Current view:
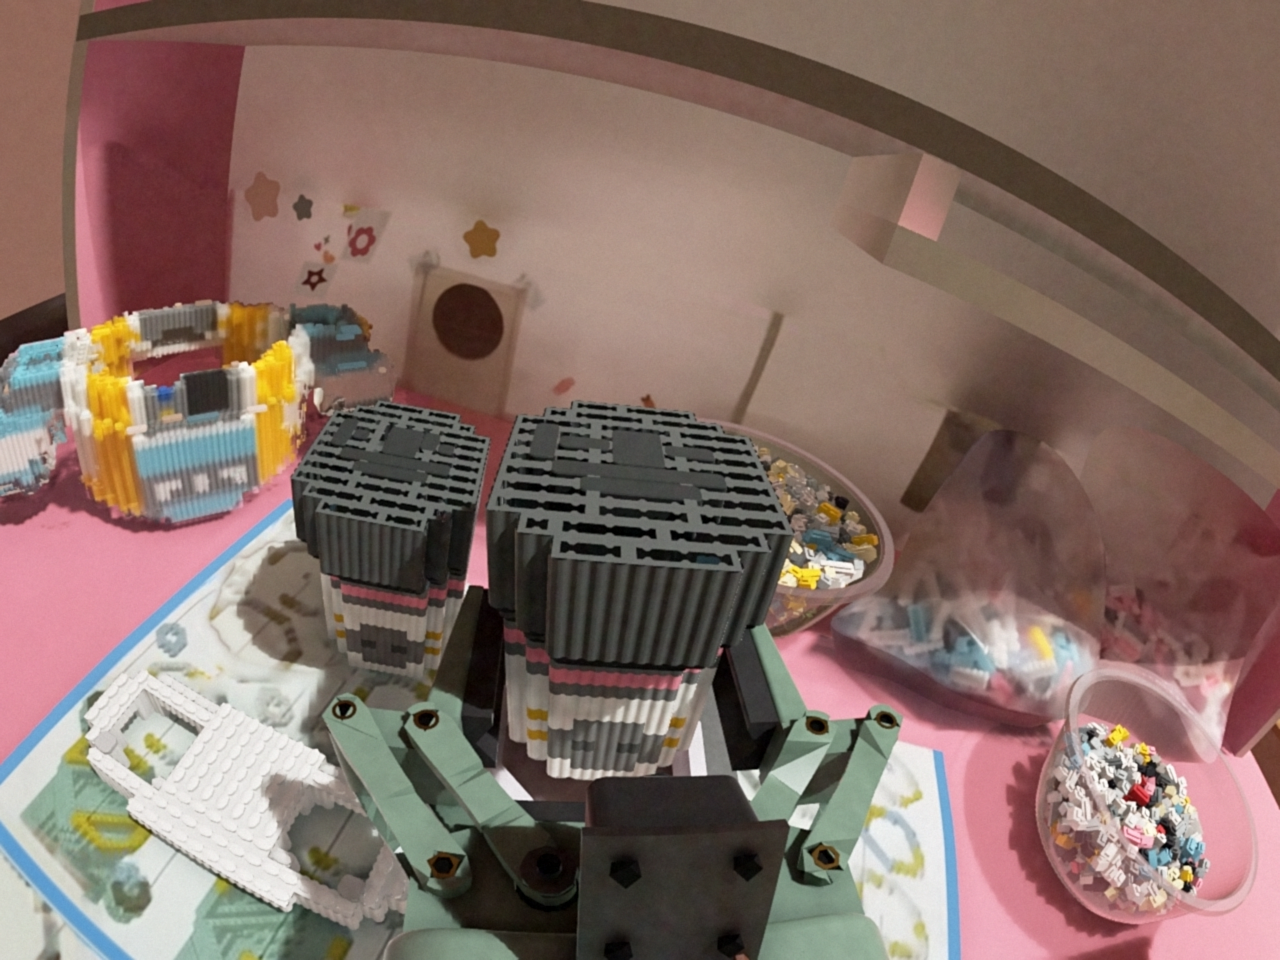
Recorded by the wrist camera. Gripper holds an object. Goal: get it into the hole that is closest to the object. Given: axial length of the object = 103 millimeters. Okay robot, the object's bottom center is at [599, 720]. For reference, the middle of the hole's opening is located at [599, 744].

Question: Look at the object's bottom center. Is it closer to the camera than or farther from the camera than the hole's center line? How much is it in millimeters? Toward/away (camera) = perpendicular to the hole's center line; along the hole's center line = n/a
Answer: Farther, 5 mm
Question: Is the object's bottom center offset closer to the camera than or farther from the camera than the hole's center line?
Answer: Farther
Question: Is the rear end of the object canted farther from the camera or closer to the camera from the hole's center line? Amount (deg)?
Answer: Farther, 1°
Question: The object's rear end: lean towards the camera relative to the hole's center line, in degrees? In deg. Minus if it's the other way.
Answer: -1
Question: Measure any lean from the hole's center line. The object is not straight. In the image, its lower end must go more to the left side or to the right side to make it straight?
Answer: left
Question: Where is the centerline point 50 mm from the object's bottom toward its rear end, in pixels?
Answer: [614, 612]
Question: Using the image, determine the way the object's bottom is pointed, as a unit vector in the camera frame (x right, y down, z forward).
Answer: [-0.13, 0.88, 0.47]
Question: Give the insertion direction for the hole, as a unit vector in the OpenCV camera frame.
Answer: [-0.27, 0.82, 0.51]
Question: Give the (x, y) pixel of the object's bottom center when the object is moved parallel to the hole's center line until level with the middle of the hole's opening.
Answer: [595, 730]
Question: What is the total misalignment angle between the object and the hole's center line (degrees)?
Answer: 9°
